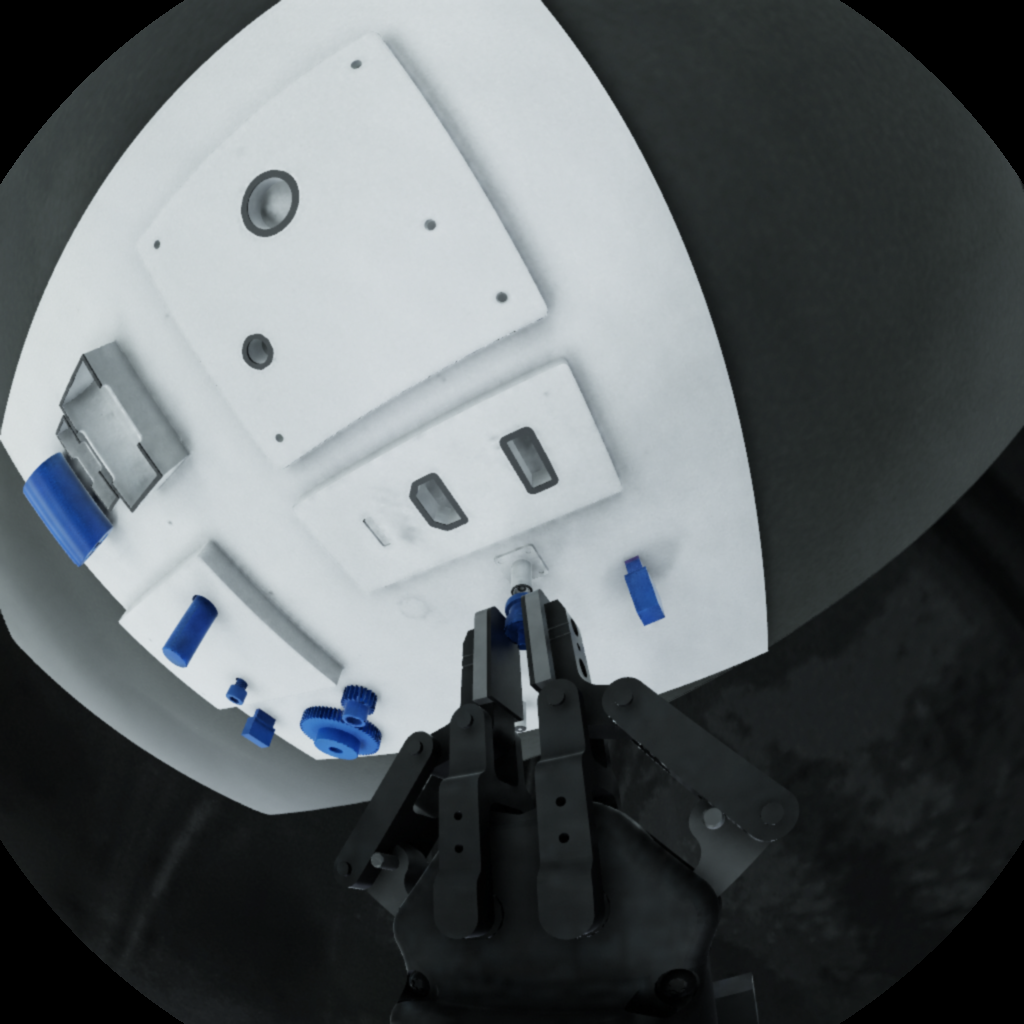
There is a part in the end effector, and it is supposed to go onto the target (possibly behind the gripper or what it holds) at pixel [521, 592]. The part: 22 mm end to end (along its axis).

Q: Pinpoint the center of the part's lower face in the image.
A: [523, 605]

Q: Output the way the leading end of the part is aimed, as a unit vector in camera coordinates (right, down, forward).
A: [0.03, -0.47, 0.88]

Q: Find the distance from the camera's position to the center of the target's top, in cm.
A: 16.3 cm

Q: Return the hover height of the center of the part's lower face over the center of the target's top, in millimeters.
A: 4.2

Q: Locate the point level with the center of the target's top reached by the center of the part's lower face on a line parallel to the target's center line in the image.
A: [523, 597]

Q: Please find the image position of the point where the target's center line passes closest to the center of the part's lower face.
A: [522, 600]

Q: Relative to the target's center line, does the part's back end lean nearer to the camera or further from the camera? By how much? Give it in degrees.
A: 5.9° nearer
